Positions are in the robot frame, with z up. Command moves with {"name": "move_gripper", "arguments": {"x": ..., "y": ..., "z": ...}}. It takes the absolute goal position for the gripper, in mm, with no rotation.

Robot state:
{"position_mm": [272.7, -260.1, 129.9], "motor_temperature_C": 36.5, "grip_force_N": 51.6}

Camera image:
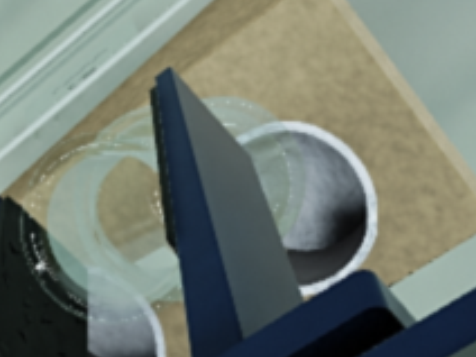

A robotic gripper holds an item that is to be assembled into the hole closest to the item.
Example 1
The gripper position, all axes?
[272.7, -260.1, 129.9]
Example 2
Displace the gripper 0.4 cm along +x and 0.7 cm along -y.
{"name": "move_gripper", "arguments": {"x": 276.7, "y": -267.1, "z": 129.9}}
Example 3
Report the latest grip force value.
51.6 N
